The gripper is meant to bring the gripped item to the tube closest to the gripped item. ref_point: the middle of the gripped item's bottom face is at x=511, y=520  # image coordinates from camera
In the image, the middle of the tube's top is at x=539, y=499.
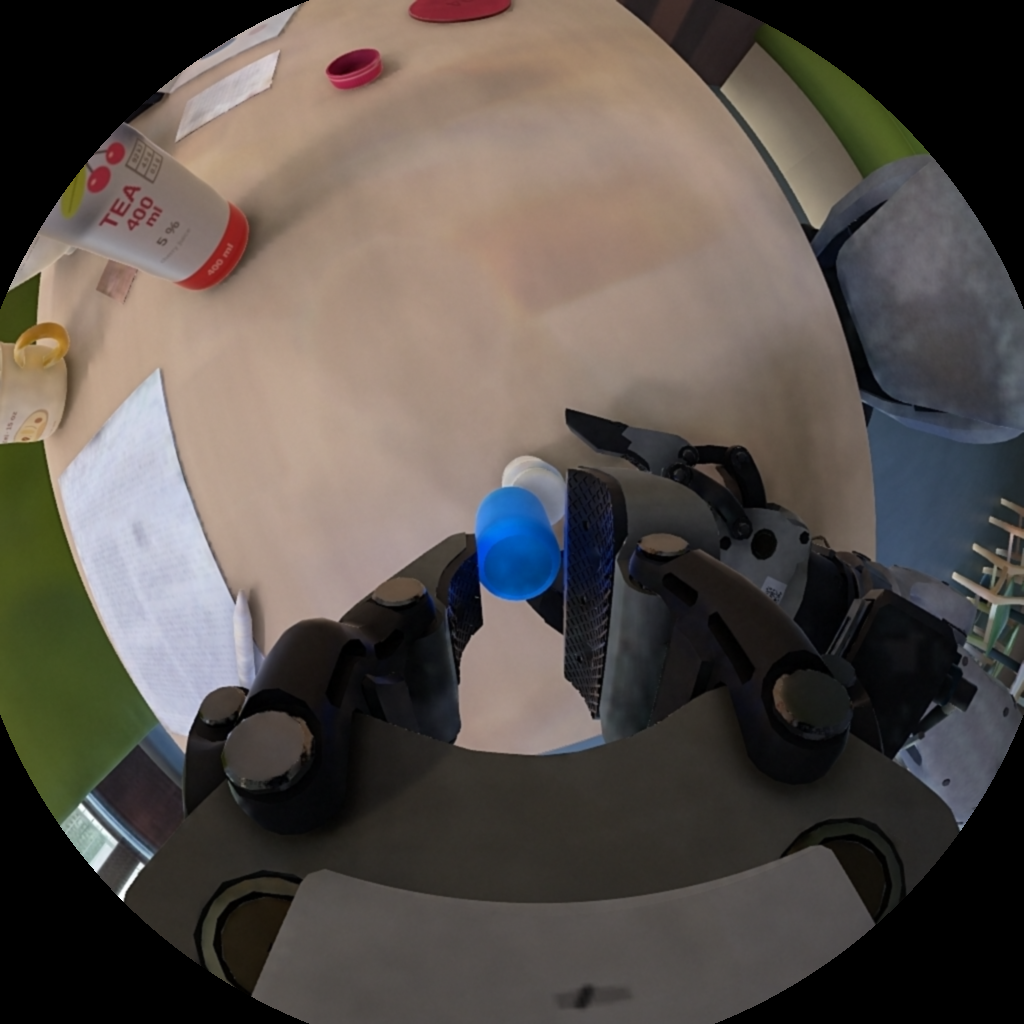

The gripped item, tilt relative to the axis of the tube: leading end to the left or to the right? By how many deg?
1° left
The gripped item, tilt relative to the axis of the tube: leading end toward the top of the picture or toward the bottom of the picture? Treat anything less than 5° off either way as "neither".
up
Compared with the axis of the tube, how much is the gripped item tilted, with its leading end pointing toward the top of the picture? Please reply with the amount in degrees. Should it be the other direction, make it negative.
7
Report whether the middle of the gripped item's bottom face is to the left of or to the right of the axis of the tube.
left
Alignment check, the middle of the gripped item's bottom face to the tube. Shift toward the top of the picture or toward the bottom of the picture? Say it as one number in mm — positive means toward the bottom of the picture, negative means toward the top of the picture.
-6
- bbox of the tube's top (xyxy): [509, 470, 569, 529]
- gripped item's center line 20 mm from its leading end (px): x=514, y=542
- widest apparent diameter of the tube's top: 60 px
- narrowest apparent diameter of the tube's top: 58 px
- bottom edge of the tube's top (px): x=539, y=529
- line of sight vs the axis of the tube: 11°
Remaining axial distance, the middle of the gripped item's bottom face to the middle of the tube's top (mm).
Can't tell exactly from nearly end-on: probably 0 to 9 mm. A look from the side would help.
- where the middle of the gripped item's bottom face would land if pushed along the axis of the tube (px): x=510, y=517
